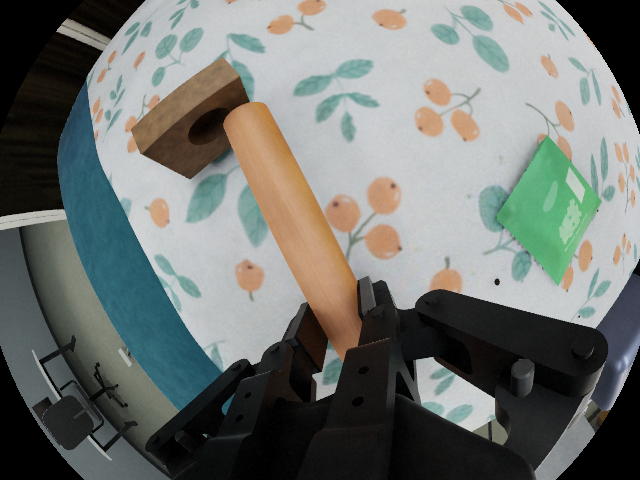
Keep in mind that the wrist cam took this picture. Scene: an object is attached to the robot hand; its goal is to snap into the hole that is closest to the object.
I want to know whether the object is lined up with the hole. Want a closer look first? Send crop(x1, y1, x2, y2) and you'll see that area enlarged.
crop(130, 50, 350, 270)
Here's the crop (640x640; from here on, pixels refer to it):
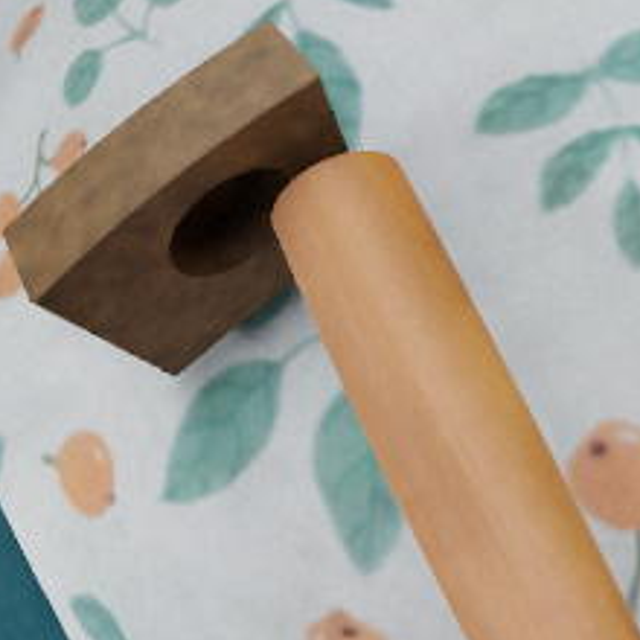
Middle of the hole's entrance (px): (235, 224)
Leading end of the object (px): (335, 192)
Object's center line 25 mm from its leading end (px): (385, 296)
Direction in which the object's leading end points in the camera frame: [-0.45, -0.89, -0.06]
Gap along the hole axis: 5 mm
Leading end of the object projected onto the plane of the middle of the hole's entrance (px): (323, 177)
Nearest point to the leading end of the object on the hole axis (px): (246, 240)
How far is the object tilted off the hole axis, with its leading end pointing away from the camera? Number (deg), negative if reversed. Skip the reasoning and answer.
-1.5
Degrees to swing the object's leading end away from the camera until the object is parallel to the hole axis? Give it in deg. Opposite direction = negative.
1.5
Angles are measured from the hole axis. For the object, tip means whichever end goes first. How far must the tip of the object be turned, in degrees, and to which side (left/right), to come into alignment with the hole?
9.8 degrees, left
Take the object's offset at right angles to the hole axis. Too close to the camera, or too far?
Too far.
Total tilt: 9.9°
